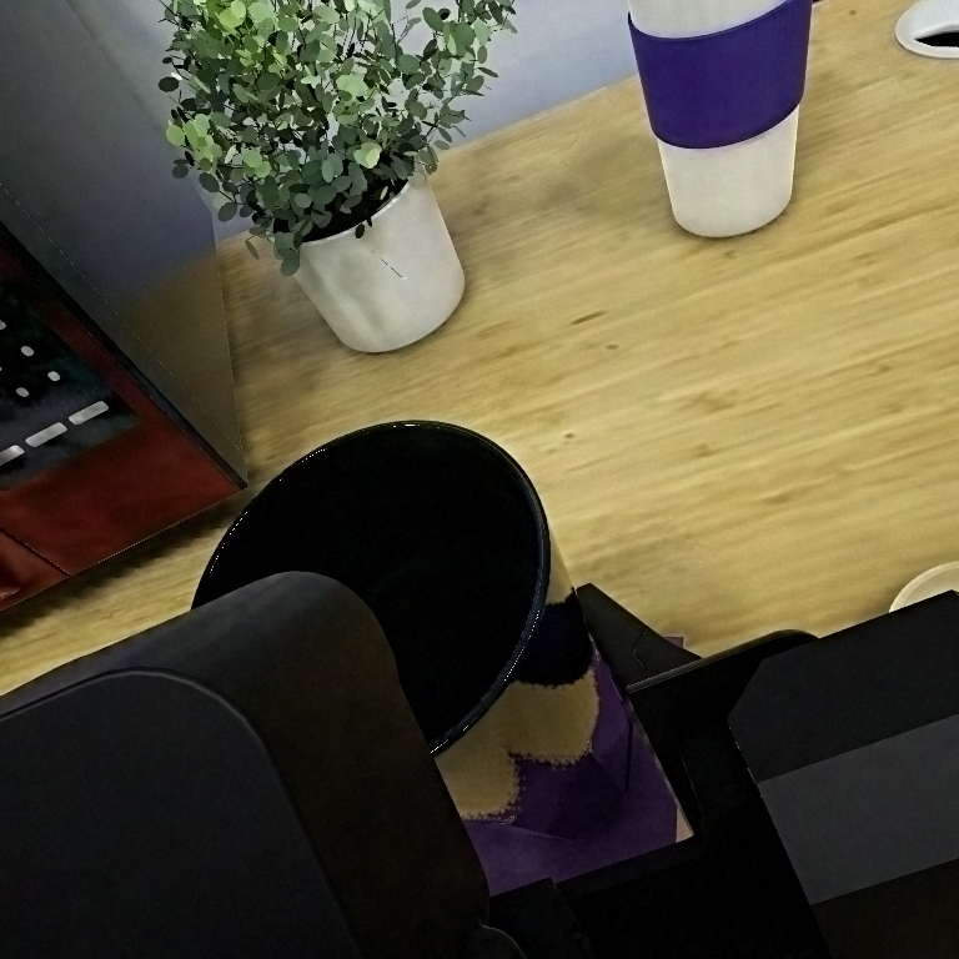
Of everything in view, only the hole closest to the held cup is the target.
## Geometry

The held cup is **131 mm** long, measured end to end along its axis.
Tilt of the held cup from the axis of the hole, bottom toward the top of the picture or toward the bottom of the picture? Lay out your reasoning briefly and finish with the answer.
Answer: Bottom at (551, 753)
50 mm back along its center line: (499, 707)
If it were straight, that would be at (507, 699)
The difference has a component of 6.6 px toward the bottom of the picture
At about 3.59 px/mm, that's 6.6 / 3.59 = 1.8 mm
Its rear end leans asin(1.8 / 50) = 2° that way, so its bottom points toward the top of the picture
So: Up
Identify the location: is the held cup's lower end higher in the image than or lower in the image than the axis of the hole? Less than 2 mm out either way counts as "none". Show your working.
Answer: Bottom at (551, 753), hole at (544, 743)
Gap along the axis ≈ 2.1 mm
Pushed straight in, it lands at (552, 755)
Its miss has a component of 12.7 px toward the bottom of the picture
Scale that way ≈ 3.1 px/mm
Offset = 12.7 / 3.1 = 4.1 mm
So: Lower
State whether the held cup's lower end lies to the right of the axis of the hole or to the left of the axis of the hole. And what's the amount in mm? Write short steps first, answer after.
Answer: Bottom at (551, 753), hole at (544, 743)
Gap along the axis ≈ 2.1 mm
Pushed straight in, it lands at (552, 755)
Its miss has a component of 7.3 px to the right
Scale that way ≈ 2.98 px/mm
Offset = 7.3 / 2.98 = 2.4 mm
So: Right, 2.4 mm
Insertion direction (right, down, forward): [0.31, 0.57, 0.76]
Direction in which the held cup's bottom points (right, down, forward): [0.36, 0.53, 0.77]
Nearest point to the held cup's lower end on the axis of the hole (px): (543, 741)
